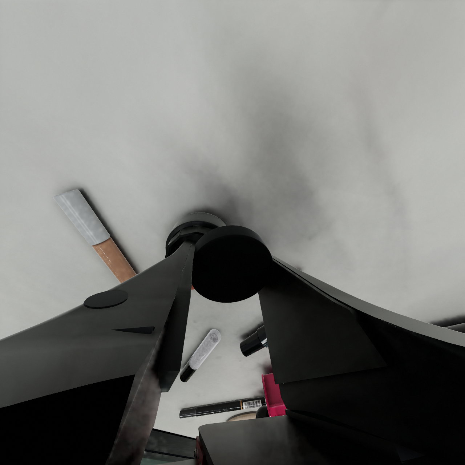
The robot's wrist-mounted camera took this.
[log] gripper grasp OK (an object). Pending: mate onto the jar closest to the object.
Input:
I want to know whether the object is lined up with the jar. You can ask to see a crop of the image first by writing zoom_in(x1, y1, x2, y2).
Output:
zoom_in(160, 130, 360, 330)
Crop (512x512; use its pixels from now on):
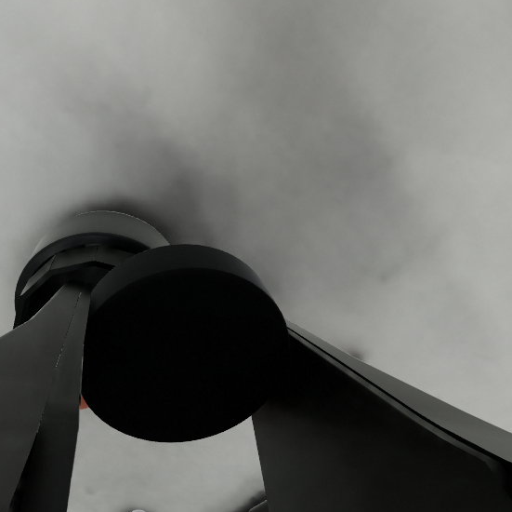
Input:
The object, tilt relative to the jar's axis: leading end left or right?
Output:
Left
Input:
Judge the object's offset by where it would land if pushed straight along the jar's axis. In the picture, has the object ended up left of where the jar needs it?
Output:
No
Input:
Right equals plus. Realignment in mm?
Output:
-20.2 mm
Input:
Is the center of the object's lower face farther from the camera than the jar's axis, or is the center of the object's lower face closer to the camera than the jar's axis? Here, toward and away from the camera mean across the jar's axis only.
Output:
Closer
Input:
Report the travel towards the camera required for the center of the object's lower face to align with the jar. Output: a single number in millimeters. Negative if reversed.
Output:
-4.8
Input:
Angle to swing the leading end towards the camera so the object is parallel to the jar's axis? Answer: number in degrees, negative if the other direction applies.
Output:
1
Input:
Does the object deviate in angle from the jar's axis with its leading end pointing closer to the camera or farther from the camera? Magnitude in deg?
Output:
Farther, 1°
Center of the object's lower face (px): (178, 331)
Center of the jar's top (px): (96, 334)
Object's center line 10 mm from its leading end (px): (184, 358)
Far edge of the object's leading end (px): (171, 404)
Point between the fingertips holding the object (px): (180, 292)
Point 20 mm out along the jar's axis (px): (86, 391)
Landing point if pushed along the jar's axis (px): (177, 321)
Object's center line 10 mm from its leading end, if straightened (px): (181, 358)
